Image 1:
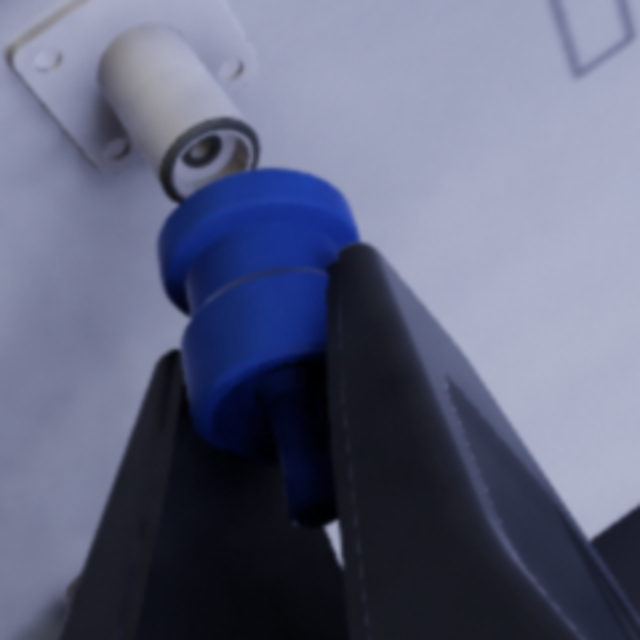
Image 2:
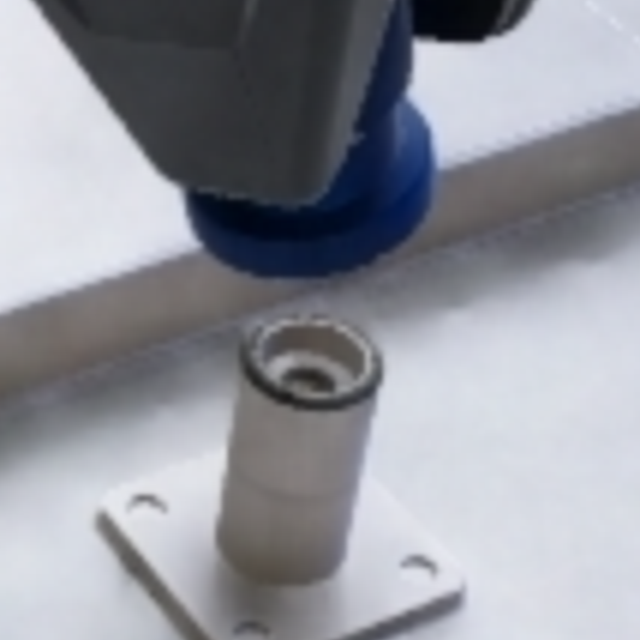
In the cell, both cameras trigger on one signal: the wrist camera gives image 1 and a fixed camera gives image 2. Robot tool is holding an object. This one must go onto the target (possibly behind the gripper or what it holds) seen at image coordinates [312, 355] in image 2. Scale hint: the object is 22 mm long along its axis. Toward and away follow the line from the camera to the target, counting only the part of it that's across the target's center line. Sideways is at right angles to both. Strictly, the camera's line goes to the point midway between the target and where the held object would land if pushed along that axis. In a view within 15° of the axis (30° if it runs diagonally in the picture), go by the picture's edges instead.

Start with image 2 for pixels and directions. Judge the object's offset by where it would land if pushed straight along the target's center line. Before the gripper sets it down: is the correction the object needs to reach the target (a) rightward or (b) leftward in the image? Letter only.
a
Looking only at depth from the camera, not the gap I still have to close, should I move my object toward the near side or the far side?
Toward the near side.
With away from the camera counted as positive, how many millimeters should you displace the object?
-1.5 mm
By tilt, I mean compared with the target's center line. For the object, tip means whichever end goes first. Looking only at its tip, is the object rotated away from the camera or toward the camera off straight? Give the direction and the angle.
Away from the camera, 10°
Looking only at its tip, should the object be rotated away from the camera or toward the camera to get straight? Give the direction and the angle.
Toward the camera, 10°
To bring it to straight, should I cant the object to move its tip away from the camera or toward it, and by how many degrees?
Tip toward the camera, 10°
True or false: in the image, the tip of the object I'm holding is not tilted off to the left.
True
